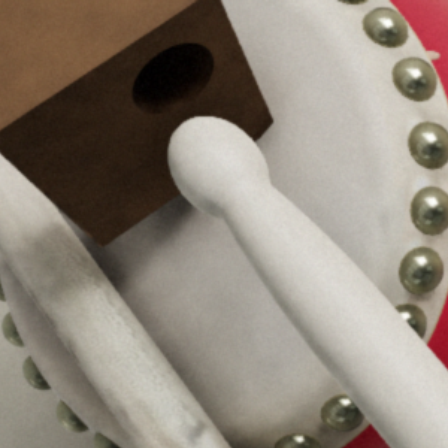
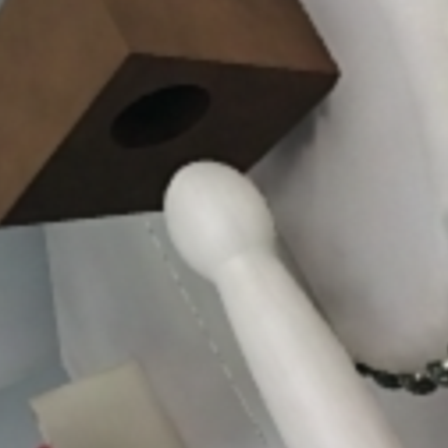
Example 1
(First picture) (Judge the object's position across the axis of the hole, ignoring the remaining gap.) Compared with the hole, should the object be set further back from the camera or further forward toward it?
Further forward

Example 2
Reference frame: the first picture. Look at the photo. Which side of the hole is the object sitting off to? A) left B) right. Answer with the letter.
A

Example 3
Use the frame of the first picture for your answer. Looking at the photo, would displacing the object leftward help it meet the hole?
No

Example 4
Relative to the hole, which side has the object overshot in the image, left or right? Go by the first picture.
Left
